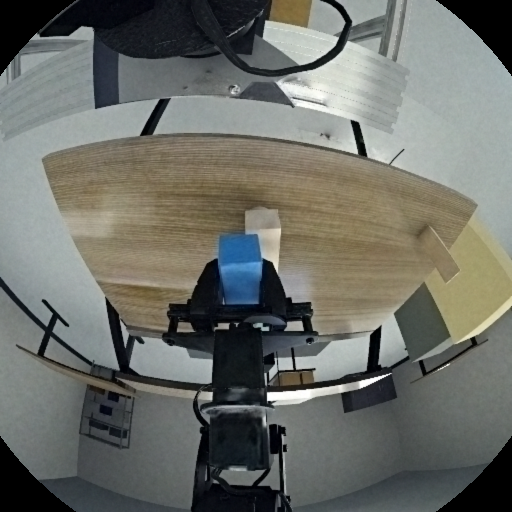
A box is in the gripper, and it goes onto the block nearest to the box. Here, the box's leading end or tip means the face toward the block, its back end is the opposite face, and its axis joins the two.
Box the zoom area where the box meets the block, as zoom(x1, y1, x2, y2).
zoom(150, 160, 290, 300)
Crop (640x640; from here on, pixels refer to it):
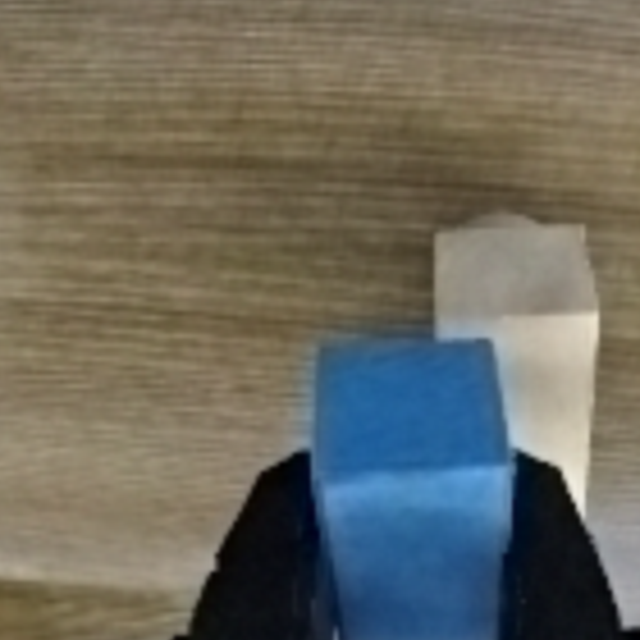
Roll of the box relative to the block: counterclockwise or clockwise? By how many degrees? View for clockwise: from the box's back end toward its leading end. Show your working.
Across its leading end, its midline runs from (331, 466) to (489, 463)
Matched to the block, that would run from (331, 468) to (489, 460)
So it's rolled about 3° clockwise
Final answer: 3° clockwise
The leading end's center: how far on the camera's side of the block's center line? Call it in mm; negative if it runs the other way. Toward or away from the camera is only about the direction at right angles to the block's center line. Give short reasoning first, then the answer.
Leading end at (410, 464), block at (517, 437)
Gap along the axis ≈ 16.2 mm
Pushed straight on, it lands at (412, 404)
Its miss has a component of 36.6 px toward the camera
Scale that way ≈ 3.65 px/mm
Offset = 36.6 / 3.65 = 10.0 mm
Final answer: 10.0
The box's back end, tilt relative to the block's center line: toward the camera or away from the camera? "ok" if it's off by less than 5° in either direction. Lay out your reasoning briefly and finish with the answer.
If it were straight, the box would be seen about 47° from end-on
It's seen about 47° from end-on
Its back end leans 47 - 47 = 0°
Final answer: ok
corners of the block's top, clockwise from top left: (433, 318), (600, 312), (583, 532), (449, 538)
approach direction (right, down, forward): [-0.03, -0.71, 0.71]
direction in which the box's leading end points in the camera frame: [-0.05, -0.71, 0.70]
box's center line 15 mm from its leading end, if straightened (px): (408, 528)
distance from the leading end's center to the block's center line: 22.9 mm
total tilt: 1°
